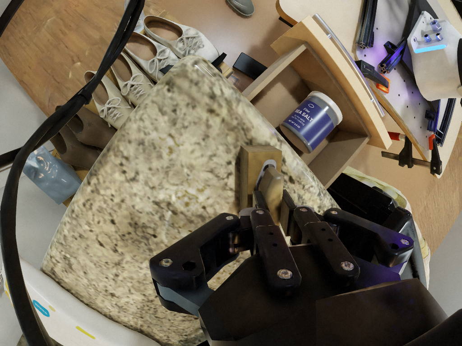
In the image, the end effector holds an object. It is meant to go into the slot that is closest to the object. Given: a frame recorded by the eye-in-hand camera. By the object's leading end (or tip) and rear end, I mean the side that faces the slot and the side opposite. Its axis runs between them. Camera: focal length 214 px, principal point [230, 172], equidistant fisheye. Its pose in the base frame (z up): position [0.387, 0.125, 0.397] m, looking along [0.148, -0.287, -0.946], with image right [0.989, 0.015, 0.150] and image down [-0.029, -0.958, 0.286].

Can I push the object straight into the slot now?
No. Tilt the object's rear end 7 degrees right, pivoting on its leading end. Then slide it straight in.
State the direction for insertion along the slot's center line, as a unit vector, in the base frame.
[0.00, 0.00, -1.00]
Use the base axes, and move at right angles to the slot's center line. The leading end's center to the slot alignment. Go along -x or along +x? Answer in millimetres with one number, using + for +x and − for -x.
0.2
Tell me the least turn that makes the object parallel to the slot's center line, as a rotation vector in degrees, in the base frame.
[1, 7, 0]
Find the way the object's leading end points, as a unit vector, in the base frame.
[0.12, -0.01, -0.99]
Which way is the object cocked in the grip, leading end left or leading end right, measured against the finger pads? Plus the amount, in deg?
left, 1 degree
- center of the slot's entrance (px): [264, 195]
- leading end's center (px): [265, 197]
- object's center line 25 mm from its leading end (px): [271, 210]
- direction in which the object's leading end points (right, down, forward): [-0.03, -0.28, 0.96]
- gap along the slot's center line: 3.0 mm
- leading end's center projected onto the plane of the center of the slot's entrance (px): [264, 196]
